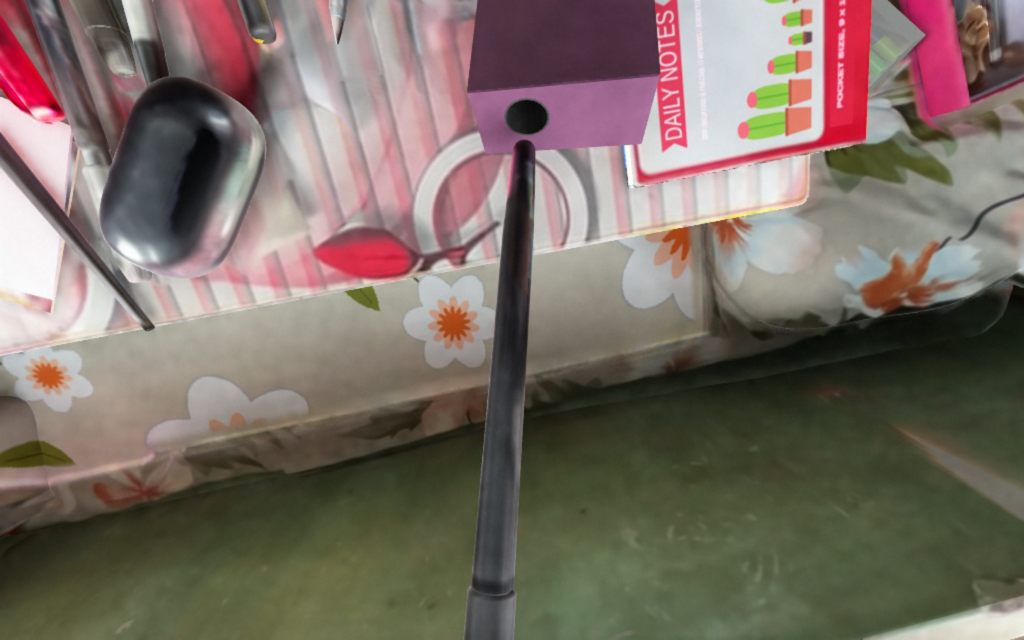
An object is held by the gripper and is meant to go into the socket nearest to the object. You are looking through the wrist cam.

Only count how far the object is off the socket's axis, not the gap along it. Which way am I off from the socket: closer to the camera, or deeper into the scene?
Deeper into the scene.
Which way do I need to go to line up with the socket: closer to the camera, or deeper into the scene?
Closer to the camera.
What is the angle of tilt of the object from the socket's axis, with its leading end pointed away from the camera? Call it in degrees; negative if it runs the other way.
3
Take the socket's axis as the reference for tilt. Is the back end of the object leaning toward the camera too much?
Yes
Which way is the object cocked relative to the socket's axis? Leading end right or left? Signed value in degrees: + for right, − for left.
1
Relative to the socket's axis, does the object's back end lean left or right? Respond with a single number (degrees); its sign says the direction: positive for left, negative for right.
1
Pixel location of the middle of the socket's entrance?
(526, 117)
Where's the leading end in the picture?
(524, 146)
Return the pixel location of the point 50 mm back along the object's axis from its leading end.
(514, 287)
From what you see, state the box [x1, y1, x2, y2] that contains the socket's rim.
[506, 99, 547, 134]
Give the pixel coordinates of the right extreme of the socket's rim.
(547, 118)
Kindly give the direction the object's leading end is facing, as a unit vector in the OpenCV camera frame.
[0.07, -0.94, 0.33]
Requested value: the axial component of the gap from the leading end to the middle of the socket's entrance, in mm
8.3 mm
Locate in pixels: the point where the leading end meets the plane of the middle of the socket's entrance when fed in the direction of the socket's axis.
(525, 125)
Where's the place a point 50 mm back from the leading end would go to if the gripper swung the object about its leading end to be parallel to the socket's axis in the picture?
(516, 291)
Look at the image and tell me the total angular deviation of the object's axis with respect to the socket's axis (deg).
3°
